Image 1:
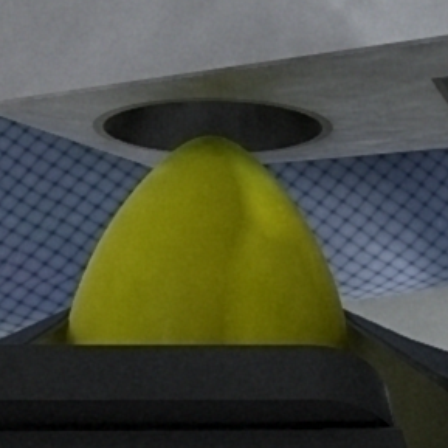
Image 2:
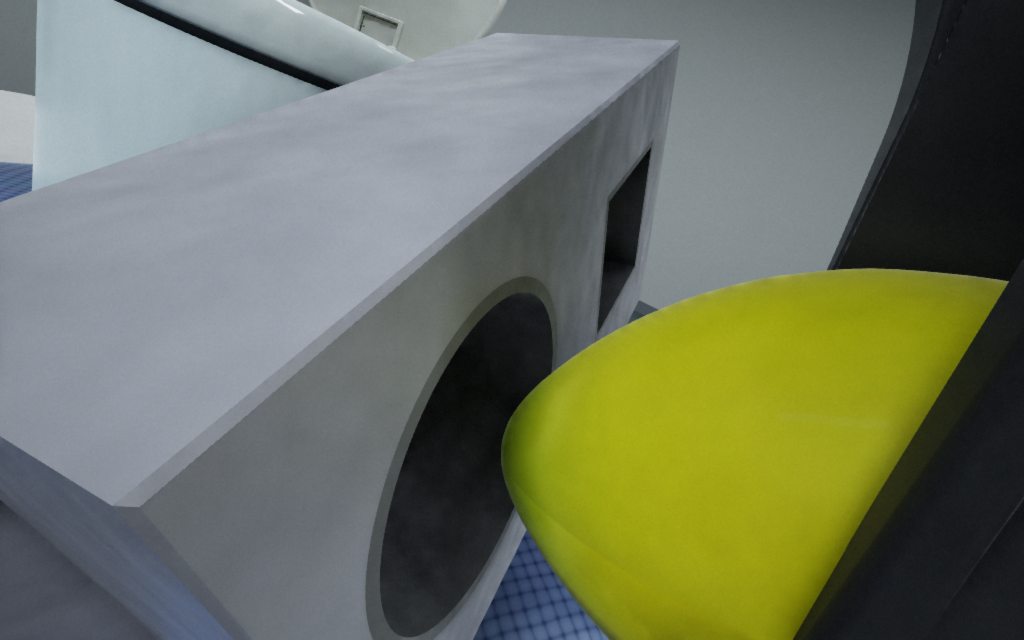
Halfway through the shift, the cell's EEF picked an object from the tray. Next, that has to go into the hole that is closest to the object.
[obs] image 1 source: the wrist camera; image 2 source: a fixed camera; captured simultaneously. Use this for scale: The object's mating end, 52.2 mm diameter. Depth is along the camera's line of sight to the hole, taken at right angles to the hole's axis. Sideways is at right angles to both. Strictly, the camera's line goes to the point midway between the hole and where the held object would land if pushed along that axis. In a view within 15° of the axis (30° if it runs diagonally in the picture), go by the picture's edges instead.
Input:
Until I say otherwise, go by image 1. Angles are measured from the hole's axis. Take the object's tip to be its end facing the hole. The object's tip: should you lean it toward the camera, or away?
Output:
toward
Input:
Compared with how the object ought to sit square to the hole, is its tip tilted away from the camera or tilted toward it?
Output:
Away from the camera
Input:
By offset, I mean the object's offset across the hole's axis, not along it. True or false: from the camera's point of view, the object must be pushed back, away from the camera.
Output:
True
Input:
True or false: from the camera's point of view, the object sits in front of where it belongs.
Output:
True
